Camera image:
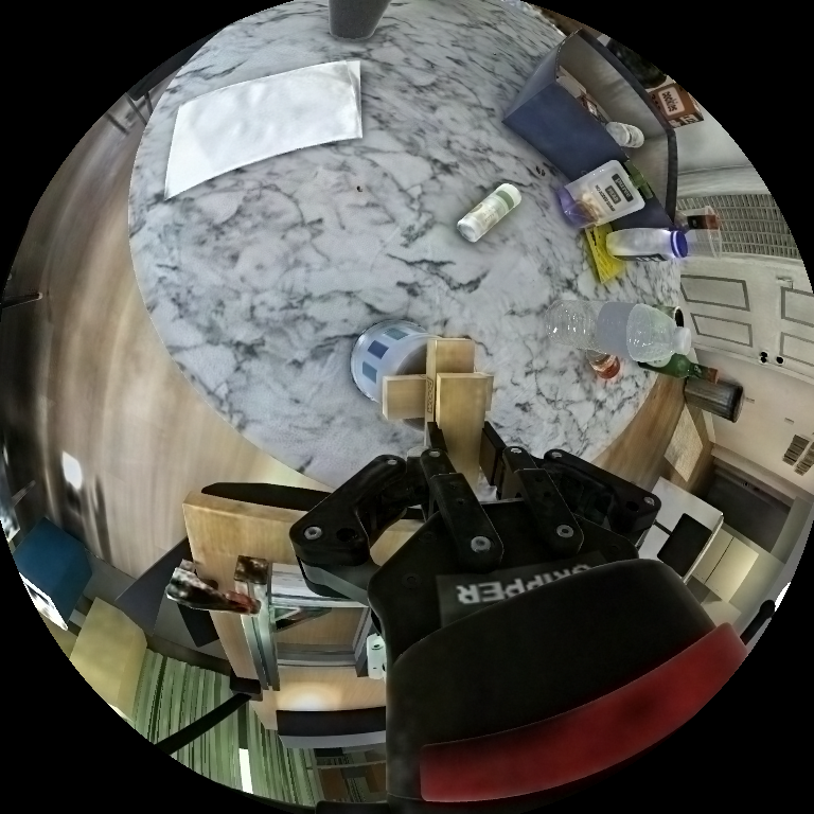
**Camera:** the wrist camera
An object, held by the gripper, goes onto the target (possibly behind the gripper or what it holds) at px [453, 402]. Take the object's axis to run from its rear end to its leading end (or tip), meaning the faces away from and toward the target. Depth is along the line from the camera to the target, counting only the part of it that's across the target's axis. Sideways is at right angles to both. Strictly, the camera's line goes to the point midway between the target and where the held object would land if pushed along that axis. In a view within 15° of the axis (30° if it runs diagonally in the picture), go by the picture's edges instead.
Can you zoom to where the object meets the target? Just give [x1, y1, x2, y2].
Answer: [310, 310, 600, 600]
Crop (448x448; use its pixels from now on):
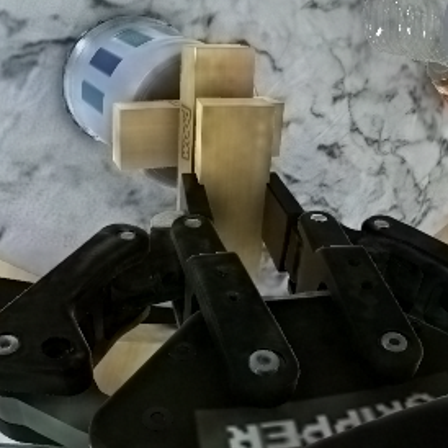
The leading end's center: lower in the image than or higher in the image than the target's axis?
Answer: Lower
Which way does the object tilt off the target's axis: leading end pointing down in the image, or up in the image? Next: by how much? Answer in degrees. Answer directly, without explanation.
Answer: Up, 8°
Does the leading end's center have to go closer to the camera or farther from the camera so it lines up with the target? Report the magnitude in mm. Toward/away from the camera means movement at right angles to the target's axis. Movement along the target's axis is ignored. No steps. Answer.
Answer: Closer, 10.8 mm
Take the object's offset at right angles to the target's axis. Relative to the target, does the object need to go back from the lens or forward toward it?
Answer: Forward toward the lens, 10.8 mm.
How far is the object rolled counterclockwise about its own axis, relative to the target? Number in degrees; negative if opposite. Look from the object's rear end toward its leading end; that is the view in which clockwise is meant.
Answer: 0
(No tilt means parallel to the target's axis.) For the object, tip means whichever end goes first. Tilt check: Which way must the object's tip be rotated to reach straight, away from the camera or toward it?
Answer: The tip must be rotated 12° toward the camera.
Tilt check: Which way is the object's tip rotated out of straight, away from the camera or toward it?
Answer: The tip is rotated 12° away from the camera.
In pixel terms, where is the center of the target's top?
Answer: [222, 144]
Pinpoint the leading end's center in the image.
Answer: [225, 193]
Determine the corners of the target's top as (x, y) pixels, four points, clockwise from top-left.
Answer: [194, 46], [257, 46], [243, 226], [187, 235]
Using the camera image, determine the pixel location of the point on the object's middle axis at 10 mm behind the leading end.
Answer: [230, 203]
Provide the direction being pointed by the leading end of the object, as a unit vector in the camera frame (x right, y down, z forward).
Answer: [-0.03, -0.29, 0.96]
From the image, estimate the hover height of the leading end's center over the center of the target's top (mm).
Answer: 6.9 mm
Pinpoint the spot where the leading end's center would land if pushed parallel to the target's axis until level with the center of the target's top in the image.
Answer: [218, 186]
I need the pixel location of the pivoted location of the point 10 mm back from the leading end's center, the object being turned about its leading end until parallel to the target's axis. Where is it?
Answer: [237, 203]
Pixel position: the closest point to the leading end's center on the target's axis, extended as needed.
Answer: [229, 149]
